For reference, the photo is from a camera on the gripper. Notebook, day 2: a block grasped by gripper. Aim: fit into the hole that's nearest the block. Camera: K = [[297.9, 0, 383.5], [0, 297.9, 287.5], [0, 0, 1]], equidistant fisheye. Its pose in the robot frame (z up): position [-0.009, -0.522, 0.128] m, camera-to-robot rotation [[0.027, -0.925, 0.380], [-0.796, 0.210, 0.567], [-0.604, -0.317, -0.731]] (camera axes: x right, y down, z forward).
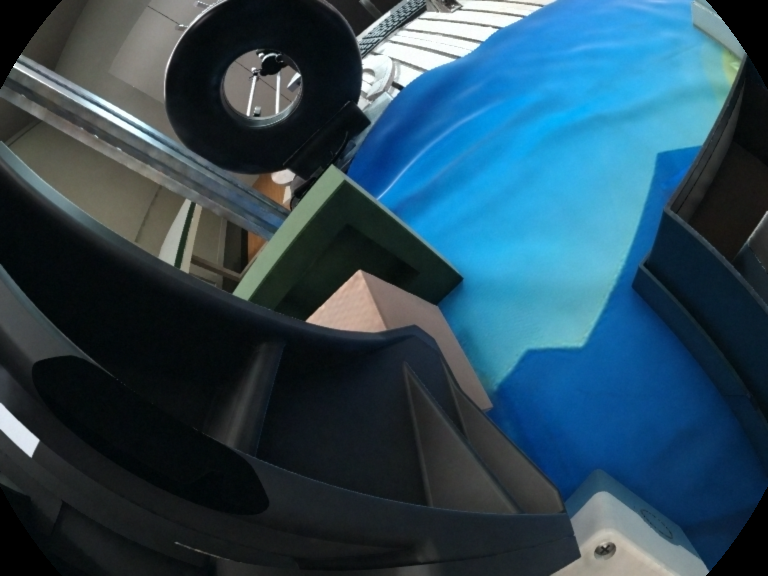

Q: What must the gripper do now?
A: Swing the block's rear end 4 degrees right and 5 degrees to the near side, pivoting on its leading end. Shift the block 3.4 mm right. Then guide it straight in.
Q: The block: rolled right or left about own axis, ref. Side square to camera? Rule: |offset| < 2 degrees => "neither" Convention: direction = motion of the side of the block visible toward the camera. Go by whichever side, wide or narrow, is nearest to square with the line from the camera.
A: left
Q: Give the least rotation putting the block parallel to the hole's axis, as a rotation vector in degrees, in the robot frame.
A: [-1, 2, 6]
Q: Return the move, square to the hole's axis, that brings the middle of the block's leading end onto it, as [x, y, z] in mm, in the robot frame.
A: [1.7, -2.7, -1.3]
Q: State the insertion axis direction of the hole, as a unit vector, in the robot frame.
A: [0.84, 0.55, 0.00]
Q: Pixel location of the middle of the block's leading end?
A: (361,327)
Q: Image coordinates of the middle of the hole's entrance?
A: (350,291)
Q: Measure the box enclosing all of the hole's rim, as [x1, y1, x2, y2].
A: [271, 222, 420, 338]
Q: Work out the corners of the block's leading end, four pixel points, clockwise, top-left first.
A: (275,350), (359,268), (438,306), (362,363)
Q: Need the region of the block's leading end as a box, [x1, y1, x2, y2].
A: [275, 268, 438, 363]
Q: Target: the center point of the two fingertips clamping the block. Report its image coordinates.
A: (364,374)
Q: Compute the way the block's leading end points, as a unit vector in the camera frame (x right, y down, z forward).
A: [-0.36, -0.74, 0.57]
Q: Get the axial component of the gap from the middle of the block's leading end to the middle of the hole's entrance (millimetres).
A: 23.1
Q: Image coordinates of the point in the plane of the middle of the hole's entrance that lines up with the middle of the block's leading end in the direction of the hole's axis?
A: (344,294)
